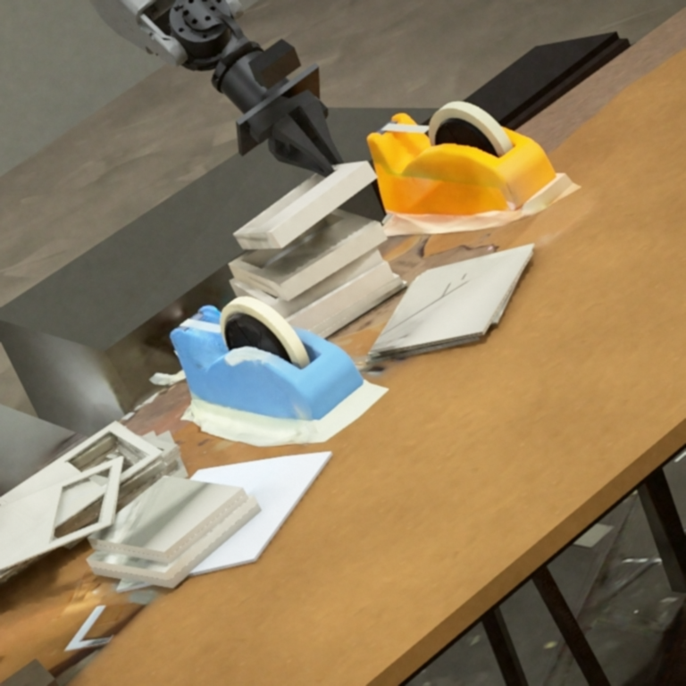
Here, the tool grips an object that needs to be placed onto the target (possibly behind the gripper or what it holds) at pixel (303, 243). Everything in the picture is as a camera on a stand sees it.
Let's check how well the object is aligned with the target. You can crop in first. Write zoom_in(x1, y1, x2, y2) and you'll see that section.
zoom_in(160, 80, 480, 400)
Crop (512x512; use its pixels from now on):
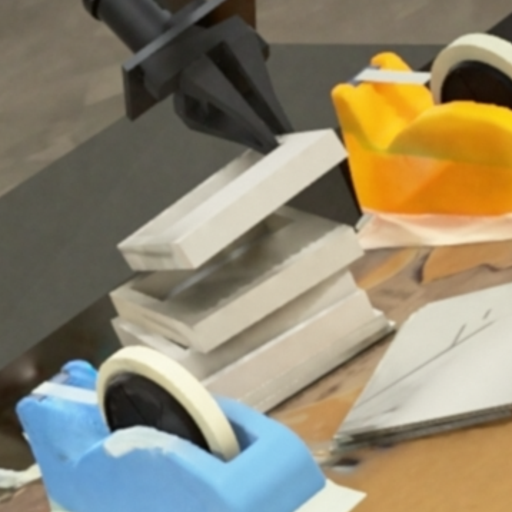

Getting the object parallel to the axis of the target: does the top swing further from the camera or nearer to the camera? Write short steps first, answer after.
If it were straight, the object would be seen about 71° from end-on
It's seen about 80° from end-on
Its top leans 80 - 71 = 9° further from the camera, so its lower end points nearer to the camera
Answer: Nearer

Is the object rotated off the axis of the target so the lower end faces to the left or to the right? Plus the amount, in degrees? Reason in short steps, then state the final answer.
Lower end at (239, 213)
10 mm back along its center line: (230, 200)
If it were straight, that would be at (232, 199)
The difference has a component of 2.5 px to the left
At about 1.64 px/mm, that's 2.5 / 1.64 = 1.5 mm
Its top leans asin(1.5 / 10) = 9° that way, so its lower end points to the right
Answer: 9 degrees right

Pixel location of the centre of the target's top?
(229, 260)

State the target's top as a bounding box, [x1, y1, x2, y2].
[108, 198, 353, 327]

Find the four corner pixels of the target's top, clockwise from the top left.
(108, 293), (264, 198), (353, 227), (191, 327)

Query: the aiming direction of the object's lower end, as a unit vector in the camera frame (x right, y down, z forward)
[0.54, 0.81, 0.21]

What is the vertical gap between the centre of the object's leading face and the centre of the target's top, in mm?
23.1

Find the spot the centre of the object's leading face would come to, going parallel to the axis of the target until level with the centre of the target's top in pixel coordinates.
(254, 246)
